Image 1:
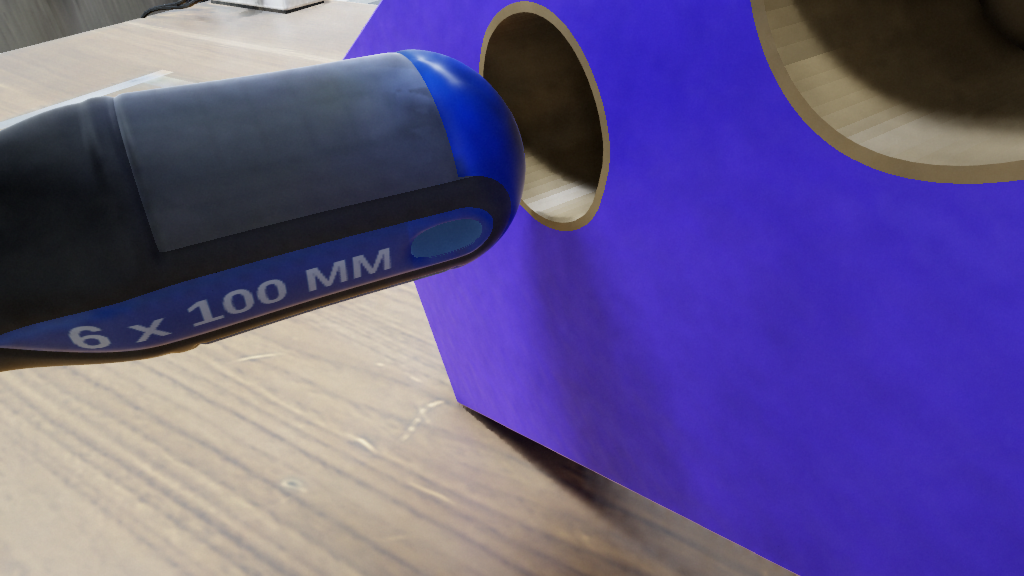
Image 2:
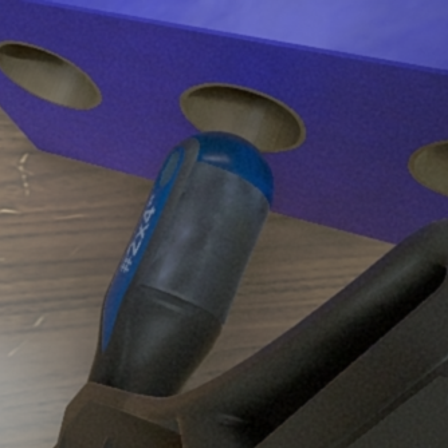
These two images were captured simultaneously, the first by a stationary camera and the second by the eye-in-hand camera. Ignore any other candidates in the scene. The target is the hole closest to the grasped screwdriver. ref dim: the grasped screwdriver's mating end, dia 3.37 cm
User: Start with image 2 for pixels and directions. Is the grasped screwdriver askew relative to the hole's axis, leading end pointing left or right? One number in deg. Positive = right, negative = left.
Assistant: 2
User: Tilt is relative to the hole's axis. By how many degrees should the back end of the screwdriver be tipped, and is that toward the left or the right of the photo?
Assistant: 2°, toward the right.
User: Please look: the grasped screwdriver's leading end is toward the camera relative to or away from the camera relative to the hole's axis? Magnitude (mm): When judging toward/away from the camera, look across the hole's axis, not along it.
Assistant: away, 2 mm
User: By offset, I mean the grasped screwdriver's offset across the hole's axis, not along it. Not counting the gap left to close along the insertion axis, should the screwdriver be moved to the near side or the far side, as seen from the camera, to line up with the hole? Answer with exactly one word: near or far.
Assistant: near
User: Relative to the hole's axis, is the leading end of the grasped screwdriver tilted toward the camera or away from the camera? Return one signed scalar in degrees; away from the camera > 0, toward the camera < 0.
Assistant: 3
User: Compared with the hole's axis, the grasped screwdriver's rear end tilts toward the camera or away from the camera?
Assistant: toward
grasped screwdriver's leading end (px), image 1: [506, 145]
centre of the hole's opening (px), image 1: [536, 124]
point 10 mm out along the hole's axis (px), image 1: [485, 139]
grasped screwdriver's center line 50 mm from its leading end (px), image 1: [179, 222]
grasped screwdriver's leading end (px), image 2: [233, 143]
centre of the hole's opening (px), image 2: [241, 120]
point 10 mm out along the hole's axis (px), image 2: [229, 151]
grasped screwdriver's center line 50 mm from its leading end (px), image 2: [170, 297]
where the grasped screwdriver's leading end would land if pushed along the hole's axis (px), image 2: [240, 123]
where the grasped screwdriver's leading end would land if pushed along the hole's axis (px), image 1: [539, 135]
